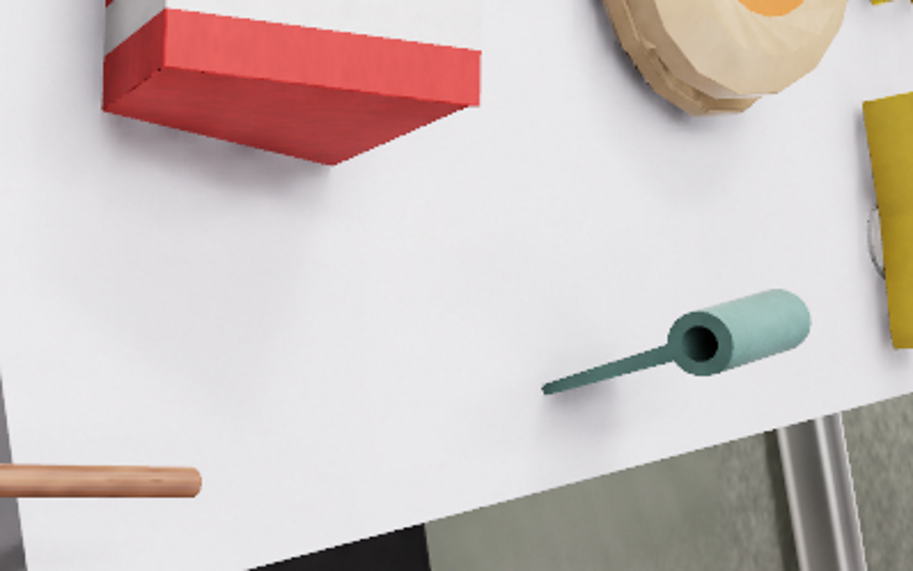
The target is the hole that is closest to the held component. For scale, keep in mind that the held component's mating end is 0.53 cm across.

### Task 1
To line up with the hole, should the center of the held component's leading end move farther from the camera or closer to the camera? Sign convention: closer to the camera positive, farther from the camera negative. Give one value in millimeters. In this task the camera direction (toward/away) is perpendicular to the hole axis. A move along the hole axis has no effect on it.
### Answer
-5.5
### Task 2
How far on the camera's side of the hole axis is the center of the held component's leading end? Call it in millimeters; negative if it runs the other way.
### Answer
5.5
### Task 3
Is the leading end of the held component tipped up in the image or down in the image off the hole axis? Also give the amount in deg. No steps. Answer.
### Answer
Down, 15 deg
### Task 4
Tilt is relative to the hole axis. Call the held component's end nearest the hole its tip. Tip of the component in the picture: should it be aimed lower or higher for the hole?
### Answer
higher
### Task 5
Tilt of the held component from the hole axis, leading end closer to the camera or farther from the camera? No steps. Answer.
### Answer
Closer
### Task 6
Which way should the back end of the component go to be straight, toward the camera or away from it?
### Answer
Toward the camera, by 12°.
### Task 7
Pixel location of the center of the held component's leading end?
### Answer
(196, 482)
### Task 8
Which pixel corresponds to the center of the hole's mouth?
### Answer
(699, 344)
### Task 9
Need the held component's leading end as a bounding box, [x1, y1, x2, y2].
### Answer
[188, 466, 204, 498]
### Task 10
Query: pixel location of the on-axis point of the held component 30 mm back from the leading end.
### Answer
(25, 480)
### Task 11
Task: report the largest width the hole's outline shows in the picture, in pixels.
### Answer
37 px
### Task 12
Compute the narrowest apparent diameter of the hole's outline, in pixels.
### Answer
35 px
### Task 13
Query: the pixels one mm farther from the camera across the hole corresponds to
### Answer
4.5
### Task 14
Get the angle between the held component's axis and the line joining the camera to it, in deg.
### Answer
61 deg
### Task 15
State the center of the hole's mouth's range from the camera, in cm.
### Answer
37.3 cm
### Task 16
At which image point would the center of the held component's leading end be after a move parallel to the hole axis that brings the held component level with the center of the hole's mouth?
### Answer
(719, 326)
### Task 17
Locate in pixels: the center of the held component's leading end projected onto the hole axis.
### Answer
(179, 502)
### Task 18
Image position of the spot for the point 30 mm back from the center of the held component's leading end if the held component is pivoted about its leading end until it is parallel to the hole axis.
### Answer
(53, 524)
